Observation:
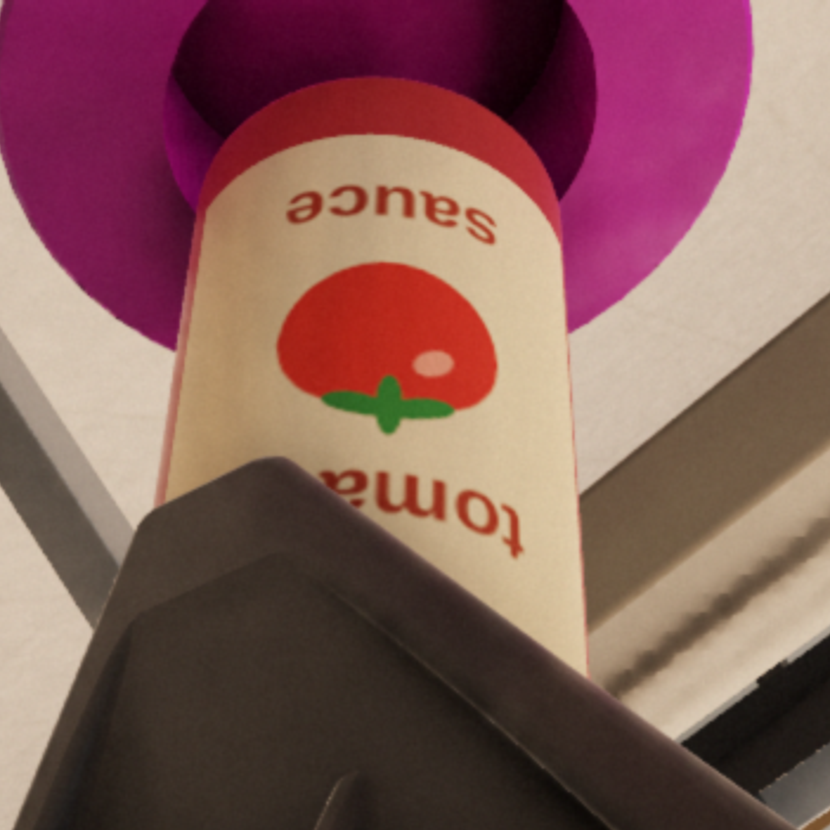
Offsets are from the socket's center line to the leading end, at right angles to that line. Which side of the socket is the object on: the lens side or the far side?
the far side

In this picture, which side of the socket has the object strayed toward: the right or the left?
It has strayed toward the left.

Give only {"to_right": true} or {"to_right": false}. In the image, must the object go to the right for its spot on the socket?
{"to_right": true}

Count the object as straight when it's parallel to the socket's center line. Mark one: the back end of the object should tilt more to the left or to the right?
right

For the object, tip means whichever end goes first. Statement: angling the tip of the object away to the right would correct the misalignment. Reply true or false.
false

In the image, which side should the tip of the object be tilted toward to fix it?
Left
